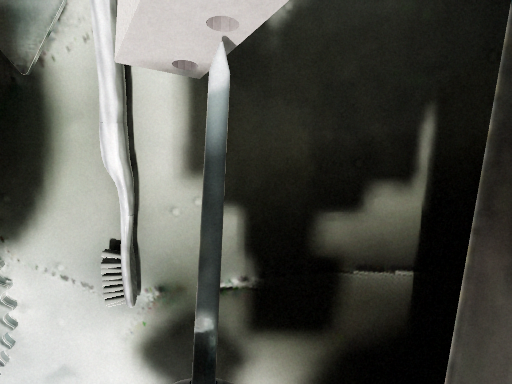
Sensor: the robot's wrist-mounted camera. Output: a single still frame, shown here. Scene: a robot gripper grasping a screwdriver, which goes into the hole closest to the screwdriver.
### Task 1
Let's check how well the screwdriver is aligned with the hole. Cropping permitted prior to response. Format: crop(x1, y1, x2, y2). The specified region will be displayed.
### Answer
crop(120, 0, 320, 200)
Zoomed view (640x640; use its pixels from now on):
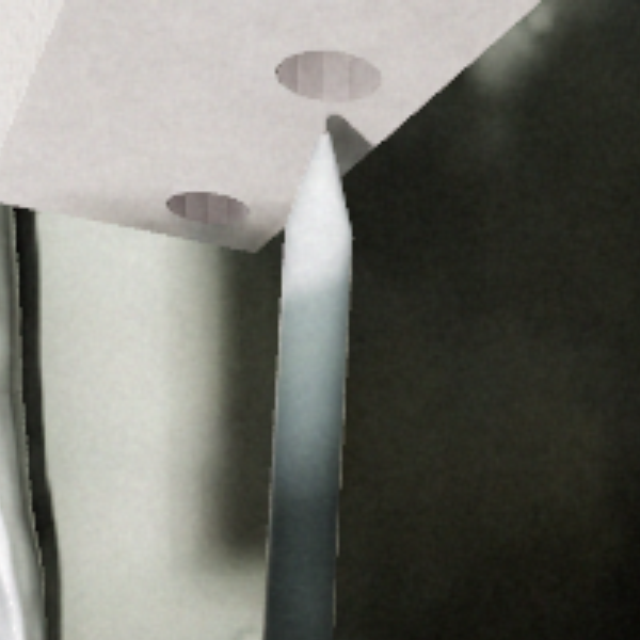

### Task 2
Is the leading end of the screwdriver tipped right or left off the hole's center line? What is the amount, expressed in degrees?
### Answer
0 degrees

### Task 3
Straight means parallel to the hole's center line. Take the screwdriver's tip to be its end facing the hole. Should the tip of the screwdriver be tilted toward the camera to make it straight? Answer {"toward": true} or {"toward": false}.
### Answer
{"toward": true}

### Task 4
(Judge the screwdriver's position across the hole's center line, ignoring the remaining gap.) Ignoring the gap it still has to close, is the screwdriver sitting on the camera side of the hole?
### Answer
No

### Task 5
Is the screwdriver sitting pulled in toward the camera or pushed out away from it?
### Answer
Pushed out away from the camera, 3.5 mm.
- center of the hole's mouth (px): (329, 77)
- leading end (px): (323, 137)
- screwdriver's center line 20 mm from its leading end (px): (312, 381)
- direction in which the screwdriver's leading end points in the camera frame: [0.03, -0.98, 0.18]
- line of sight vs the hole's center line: 64 degrees
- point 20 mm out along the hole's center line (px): (318, 338)
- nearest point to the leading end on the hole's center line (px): (327, 117)
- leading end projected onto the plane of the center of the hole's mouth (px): (325, 98)
